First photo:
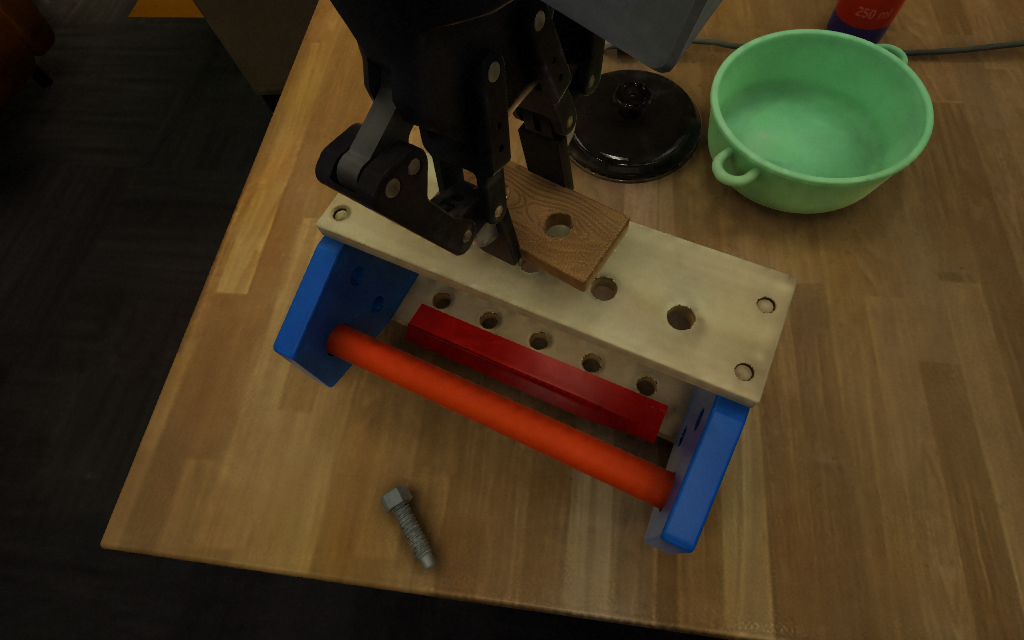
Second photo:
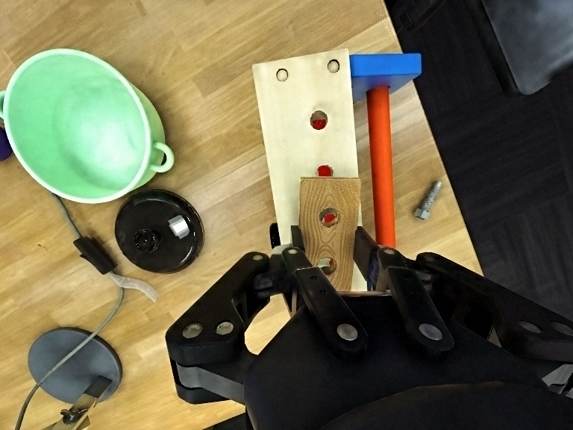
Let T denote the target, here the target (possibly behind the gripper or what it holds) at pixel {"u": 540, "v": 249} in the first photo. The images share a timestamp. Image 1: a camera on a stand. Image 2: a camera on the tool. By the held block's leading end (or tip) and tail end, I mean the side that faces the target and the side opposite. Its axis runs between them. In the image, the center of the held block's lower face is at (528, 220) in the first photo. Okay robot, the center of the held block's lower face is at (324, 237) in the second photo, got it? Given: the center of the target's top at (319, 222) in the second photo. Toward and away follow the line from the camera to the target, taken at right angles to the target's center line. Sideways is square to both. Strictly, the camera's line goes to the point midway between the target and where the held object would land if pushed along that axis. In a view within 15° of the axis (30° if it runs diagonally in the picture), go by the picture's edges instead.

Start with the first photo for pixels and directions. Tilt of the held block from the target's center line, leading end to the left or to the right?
right
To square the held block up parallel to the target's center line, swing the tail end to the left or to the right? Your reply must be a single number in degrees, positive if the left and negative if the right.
-3
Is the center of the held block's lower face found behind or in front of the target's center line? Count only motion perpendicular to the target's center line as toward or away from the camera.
behind
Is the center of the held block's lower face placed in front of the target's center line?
no
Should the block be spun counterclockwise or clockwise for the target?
Counterclockwise
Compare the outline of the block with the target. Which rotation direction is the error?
Clockwise
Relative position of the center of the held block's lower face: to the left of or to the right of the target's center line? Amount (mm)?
left, 5 mm
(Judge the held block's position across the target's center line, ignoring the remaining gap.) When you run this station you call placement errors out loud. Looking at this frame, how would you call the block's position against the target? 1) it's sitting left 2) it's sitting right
1
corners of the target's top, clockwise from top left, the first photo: (378, 135), (800, 277), (760, 404), (313, 224)
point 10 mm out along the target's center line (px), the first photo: (539, 238)
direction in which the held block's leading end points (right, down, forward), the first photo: [0.13, 0.41, 0.91]
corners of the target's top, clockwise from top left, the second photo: (250, 63), (349, 46), (372, 343), (297, 351)
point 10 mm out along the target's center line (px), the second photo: (321, 225)
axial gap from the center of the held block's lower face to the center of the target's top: 23 mm
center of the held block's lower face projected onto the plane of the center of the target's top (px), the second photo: (320, 228)
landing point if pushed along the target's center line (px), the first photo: (531, 246)
